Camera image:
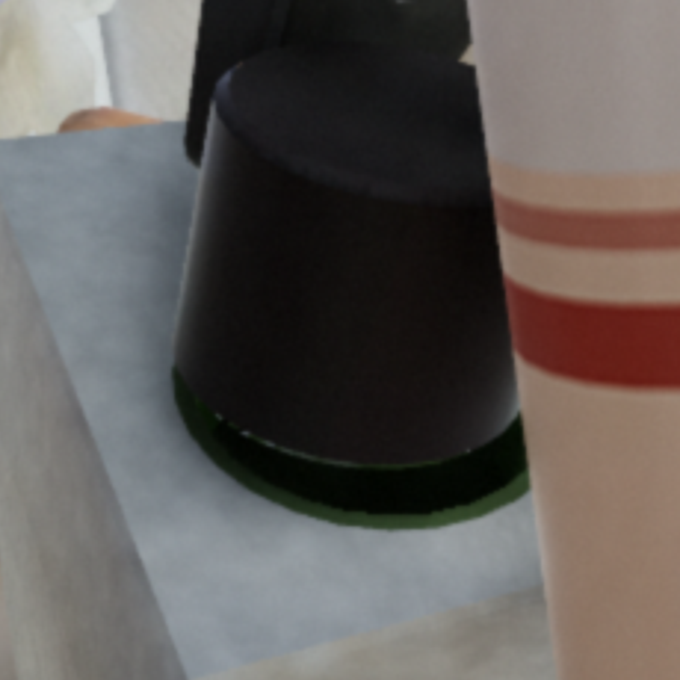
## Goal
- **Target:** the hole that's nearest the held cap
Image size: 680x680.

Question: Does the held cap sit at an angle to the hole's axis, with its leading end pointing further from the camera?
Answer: no

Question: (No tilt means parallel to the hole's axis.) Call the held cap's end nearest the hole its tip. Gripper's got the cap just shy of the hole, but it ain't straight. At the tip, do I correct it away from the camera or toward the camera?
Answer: Away

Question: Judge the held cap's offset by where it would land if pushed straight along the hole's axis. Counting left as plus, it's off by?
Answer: 2 mm

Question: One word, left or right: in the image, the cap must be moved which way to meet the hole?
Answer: right

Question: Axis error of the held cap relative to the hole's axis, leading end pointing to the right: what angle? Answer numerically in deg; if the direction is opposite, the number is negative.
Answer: -1

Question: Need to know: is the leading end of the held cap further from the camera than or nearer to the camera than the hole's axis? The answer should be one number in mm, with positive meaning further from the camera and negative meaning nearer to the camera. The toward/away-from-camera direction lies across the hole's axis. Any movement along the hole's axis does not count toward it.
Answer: -2

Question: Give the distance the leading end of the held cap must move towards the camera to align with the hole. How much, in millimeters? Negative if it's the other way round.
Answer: -2
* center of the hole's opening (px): [375, 381]
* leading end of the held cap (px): [348, 369]
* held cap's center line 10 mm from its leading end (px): [381, 209]
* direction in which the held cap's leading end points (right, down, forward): [-0.21, 0.94, 0.27]
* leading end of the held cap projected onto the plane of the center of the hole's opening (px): [344, 394]
